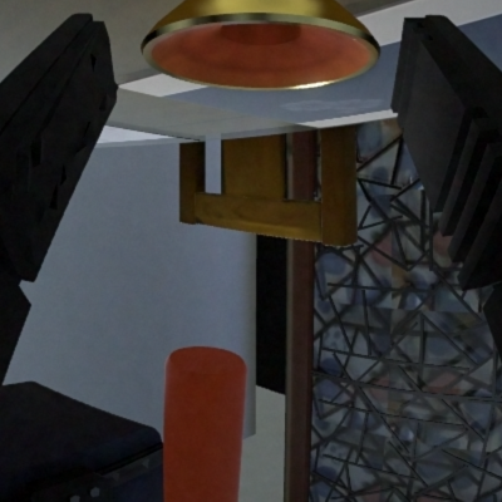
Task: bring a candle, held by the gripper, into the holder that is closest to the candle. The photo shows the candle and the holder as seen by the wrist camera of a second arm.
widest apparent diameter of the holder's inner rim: 210 px
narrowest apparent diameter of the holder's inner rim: 61 px

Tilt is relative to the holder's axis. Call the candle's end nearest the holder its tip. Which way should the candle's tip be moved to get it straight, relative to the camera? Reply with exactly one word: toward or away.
away

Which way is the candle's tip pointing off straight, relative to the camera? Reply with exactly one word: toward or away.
toward
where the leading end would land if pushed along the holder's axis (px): [212, 64]
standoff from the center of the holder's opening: 43.9 mm
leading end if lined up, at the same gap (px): [258, 362]
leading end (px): [206, 359]
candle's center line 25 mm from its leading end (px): [201, 485]

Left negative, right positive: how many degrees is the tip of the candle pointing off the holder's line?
3.1°

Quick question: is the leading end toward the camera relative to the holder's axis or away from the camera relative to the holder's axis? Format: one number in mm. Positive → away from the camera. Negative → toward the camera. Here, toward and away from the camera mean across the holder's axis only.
1.0

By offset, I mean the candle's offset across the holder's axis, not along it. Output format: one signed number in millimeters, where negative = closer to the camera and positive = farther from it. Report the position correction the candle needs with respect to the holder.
-1.0
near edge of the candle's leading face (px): [204, 375]
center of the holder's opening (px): [260, 64]
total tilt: 3.7 degrees
